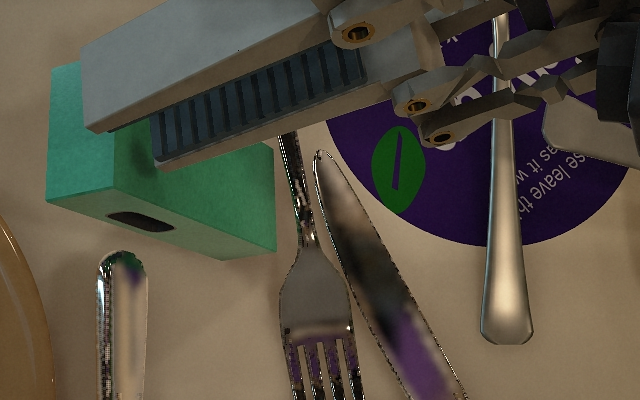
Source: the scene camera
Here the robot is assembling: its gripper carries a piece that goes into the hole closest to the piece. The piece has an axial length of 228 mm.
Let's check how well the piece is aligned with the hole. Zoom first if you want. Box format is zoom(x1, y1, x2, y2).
zoom(0, 110, 290, 400)
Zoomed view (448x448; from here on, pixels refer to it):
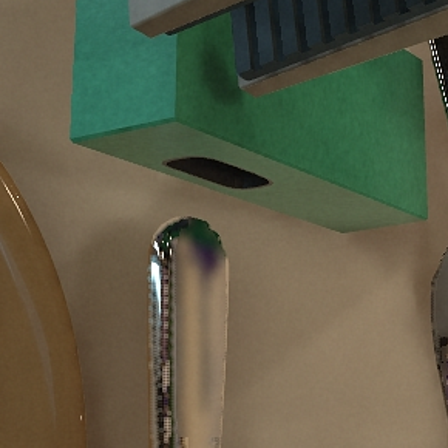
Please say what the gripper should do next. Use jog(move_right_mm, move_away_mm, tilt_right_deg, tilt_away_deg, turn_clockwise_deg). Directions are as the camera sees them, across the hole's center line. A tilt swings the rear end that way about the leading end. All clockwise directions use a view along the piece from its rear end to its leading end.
jog(5.1, -6.4, 0, -1, 0)
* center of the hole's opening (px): [221, 173]
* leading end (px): [191, 219]
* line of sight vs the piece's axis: 78°
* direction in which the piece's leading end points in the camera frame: [-0.04, -0.96, 0.27]
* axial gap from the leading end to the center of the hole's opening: 7.0 mm
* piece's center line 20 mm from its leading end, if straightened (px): [189, 330]
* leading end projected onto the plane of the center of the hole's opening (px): [192, 182]
